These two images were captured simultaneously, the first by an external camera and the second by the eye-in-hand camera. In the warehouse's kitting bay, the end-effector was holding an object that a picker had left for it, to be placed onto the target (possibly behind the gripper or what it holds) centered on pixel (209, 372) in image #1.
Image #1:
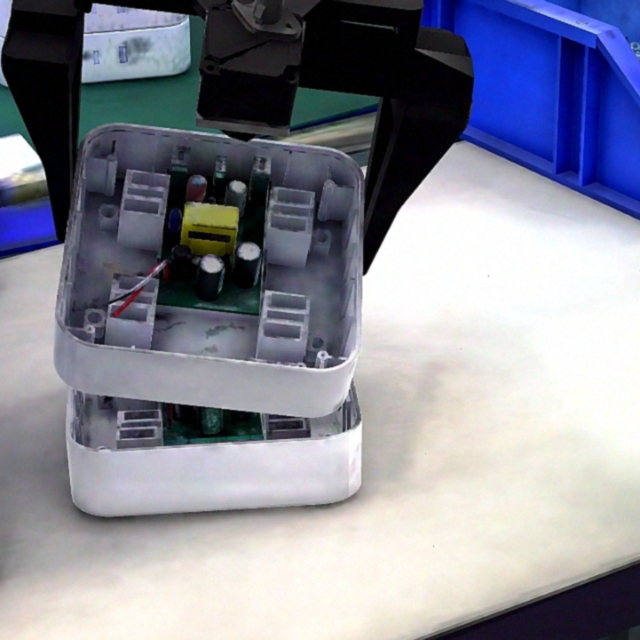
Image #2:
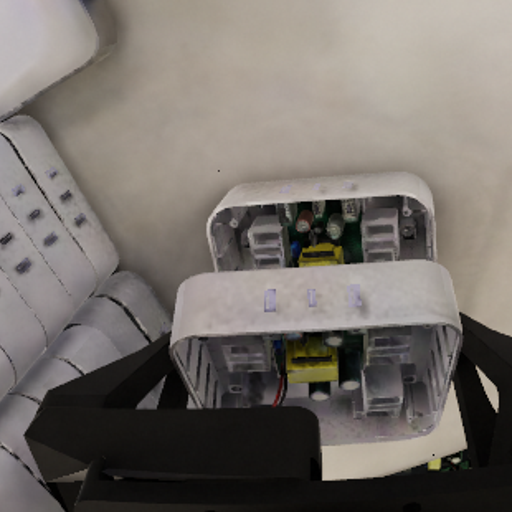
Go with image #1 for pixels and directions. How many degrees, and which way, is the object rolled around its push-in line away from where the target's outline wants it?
6° clockwise.

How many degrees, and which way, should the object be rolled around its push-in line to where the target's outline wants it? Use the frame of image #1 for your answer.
6° counterclockwise.

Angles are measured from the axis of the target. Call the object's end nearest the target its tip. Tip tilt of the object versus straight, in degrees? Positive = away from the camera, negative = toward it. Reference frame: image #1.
+24°

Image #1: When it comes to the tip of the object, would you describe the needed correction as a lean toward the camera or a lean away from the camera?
Toward

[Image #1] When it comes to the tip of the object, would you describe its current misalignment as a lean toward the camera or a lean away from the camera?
Away

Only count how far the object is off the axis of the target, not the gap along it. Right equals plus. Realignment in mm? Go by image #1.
-0.9 mm

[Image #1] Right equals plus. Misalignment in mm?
0.9 mm

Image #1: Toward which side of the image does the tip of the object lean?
Left
